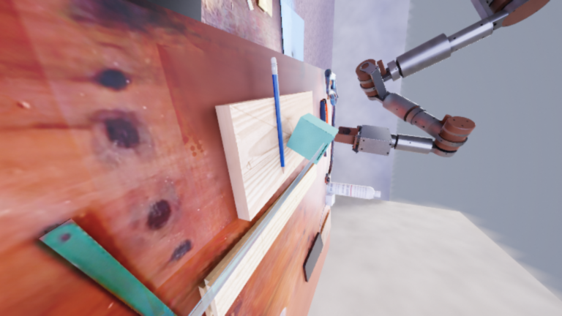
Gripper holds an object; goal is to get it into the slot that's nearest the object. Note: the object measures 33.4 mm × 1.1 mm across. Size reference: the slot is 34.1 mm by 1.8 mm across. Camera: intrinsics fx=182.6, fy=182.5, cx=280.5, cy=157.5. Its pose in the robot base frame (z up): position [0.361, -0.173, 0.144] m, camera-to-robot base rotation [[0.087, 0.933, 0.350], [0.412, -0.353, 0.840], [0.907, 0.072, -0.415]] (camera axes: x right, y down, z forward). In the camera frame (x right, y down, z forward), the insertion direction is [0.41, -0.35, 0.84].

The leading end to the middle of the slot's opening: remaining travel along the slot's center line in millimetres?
Unclear at this size: roughly 0 to 11 mm. A closer look would help.
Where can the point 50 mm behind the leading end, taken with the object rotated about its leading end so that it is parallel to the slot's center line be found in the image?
(310, 163)
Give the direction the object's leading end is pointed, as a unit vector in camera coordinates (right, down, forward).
[0.41, -0.34, 0.84]
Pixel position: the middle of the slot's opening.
(322, 152)
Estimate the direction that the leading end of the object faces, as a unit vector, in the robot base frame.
[0.01, 1.00, 0.00]
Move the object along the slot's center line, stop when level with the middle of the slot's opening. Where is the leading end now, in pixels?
(319, 150)
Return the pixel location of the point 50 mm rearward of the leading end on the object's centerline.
(310, 163)
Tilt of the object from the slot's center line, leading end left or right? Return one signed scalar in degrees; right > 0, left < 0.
0
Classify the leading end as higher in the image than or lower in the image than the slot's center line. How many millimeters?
Higher, 2 mm
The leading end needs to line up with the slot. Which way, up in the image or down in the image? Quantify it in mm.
Down, 2 mm
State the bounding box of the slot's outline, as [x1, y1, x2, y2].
[316, 143, 328, 160]
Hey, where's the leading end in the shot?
(319, 151)
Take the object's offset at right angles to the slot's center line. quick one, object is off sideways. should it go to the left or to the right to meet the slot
to the right
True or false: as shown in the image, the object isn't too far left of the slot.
False
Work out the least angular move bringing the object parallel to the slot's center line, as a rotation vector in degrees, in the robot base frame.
[0, 0, 1]
